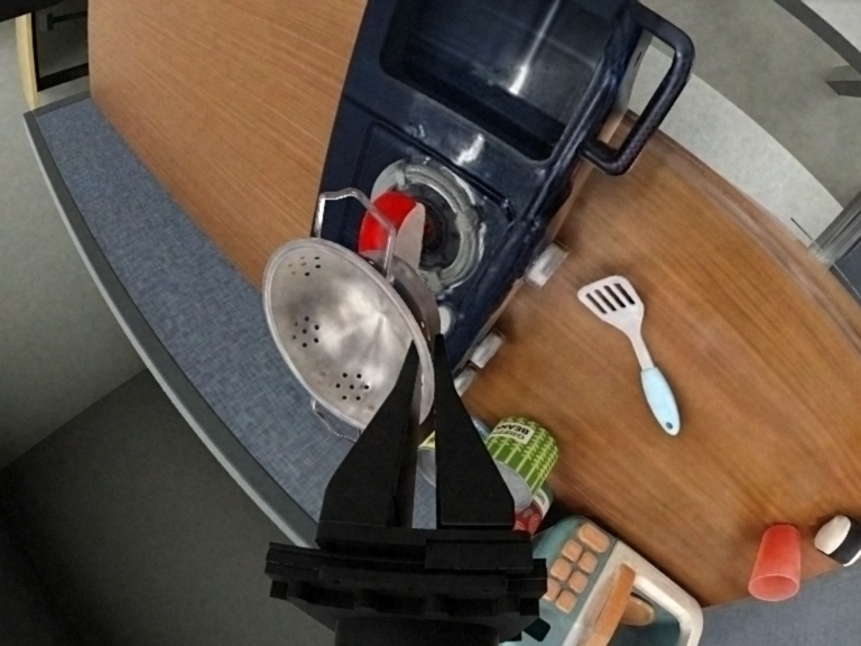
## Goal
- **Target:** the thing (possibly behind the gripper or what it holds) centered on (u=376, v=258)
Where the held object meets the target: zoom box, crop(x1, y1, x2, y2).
crop(290, 190, 500, 400)
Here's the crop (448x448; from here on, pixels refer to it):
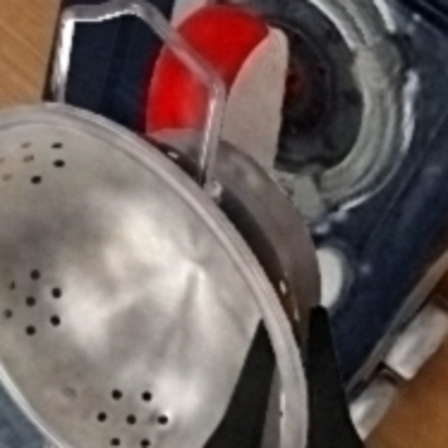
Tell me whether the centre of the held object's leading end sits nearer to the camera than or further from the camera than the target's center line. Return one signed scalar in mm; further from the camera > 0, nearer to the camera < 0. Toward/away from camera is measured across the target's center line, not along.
-16.0
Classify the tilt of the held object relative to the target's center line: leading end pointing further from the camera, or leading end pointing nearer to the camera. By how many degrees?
4° further
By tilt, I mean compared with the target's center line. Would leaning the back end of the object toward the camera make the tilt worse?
Yes
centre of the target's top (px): (183,145)
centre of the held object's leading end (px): (209,251)
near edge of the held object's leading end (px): (296,203)
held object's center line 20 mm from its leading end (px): (154,292)
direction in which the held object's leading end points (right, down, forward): [0.53, -0.47, 0.71]
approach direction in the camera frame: [0.58, -0.48, 0.66]
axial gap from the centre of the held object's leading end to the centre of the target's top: 23.6 mm
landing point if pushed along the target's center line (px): (272,207)
